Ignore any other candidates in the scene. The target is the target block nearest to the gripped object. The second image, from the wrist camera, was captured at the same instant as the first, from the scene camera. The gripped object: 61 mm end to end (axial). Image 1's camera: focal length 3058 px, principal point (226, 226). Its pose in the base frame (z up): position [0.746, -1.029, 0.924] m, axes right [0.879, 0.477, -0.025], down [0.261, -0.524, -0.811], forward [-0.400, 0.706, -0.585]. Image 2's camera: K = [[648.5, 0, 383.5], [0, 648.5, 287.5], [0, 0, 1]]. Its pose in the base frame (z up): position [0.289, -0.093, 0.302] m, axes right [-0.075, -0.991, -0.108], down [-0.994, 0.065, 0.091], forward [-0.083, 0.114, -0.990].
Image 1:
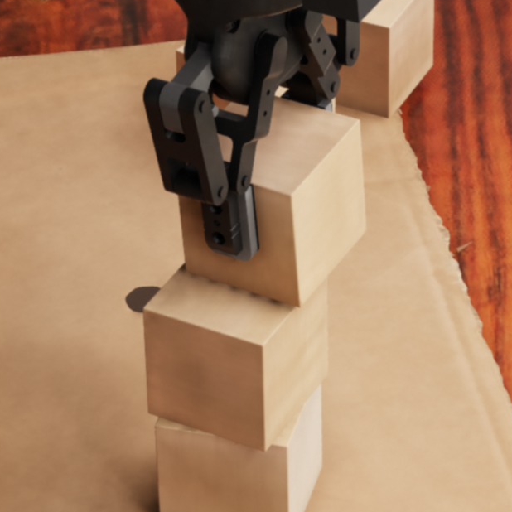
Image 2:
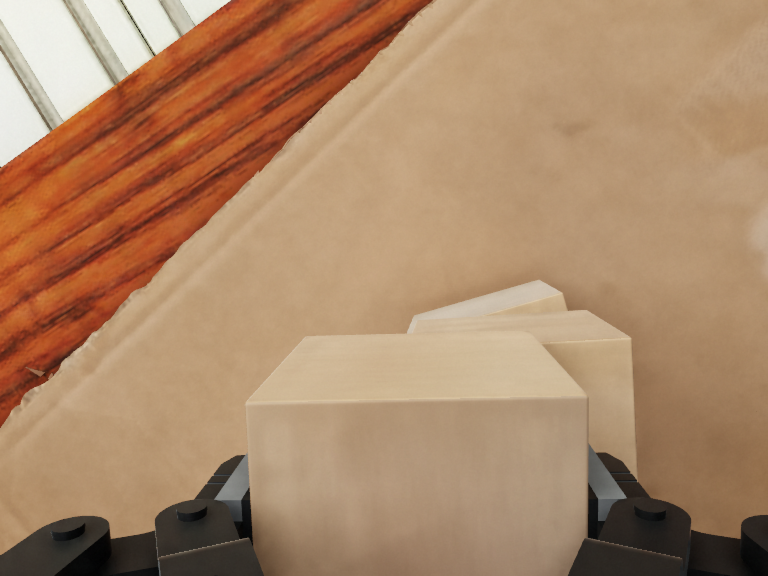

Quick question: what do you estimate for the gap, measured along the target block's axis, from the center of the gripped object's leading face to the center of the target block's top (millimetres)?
3.8
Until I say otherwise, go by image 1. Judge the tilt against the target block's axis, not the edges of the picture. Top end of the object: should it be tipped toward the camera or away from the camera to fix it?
away
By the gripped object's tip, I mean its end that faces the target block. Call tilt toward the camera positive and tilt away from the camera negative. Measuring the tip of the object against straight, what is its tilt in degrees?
-2°
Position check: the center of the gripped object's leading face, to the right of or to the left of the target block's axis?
Right
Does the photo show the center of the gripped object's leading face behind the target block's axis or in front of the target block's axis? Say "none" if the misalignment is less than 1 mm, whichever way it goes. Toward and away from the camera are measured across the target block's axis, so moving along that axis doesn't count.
Behind
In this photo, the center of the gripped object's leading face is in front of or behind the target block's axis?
Behind
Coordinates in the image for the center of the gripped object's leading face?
(276, 251)
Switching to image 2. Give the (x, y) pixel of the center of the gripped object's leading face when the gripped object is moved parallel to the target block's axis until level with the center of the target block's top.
(419, 434)
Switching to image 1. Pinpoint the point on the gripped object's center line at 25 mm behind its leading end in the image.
(272, 206)
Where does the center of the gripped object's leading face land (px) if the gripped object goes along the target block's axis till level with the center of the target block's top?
(276, 258)
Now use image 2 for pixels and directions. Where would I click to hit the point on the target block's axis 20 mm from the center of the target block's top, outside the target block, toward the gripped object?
(530, 478)
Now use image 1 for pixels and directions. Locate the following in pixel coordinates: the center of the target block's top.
(235, 288)
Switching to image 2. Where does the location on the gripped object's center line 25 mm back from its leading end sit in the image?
(419, 475)
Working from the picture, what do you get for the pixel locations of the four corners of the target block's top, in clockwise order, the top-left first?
(402, 348), (633, 336), (643, 553), (418, 557)
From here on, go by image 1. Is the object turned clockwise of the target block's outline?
Yes.
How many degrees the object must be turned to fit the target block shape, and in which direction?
2° counterclockwise
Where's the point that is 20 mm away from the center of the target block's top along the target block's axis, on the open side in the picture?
(234, 251)
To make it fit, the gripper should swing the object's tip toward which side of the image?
Left
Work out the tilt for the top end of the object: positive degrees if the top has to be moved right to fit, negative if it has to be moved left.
+3°
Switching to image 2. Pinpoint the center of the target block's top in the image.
(522, 450)
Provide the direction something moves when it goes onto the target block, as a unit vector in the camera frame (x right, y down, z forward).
[0.11, -0.09, 0.99]
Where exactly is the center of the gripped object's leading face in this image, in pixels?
(419, 438)
